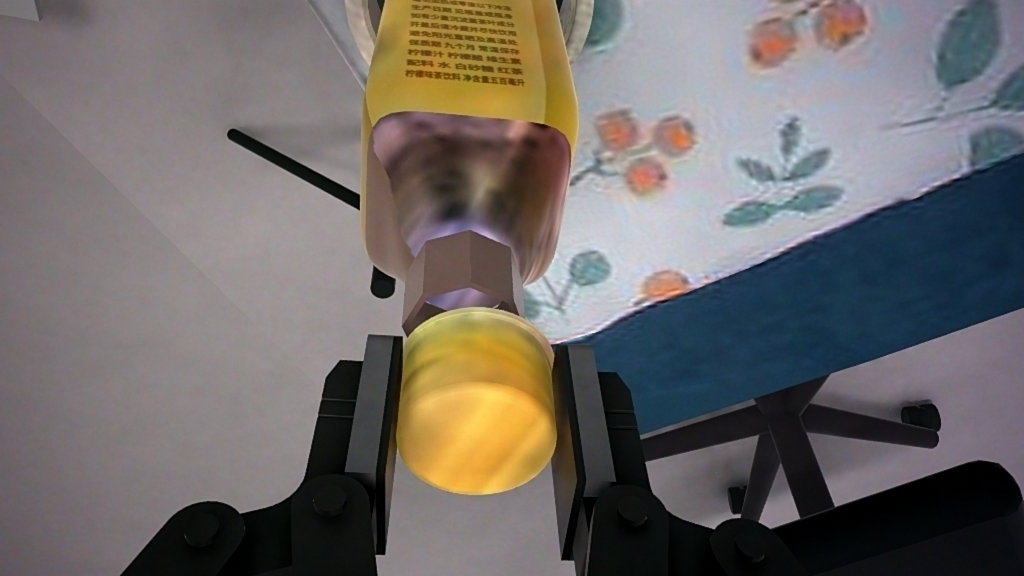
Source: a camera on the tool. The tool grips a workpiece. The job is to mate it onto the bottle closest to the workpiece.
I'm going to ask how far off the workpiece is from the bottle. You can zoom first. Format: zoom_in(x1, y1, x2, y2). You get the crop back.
zoom_in(310, 250, 550, 490)
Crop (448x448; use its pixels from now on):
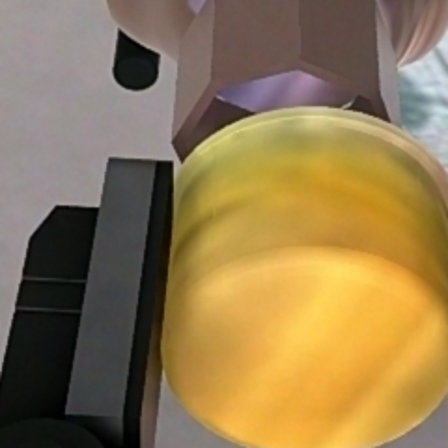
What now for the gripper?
Shift the workpiece 2.7 mm to the left and 1.9 mm nearer to the camera. Then slide it straight on.
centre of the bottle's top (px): (288, 149)
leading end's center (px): (311, 217)
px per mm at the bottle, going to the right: 8.7
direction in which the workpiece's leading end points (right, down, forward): [-0.03, -0.62, 0.79]
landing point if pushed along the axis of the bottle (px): (311, 161)
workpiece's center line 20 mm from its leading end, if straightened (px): (312, 353)
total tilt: 1.0°
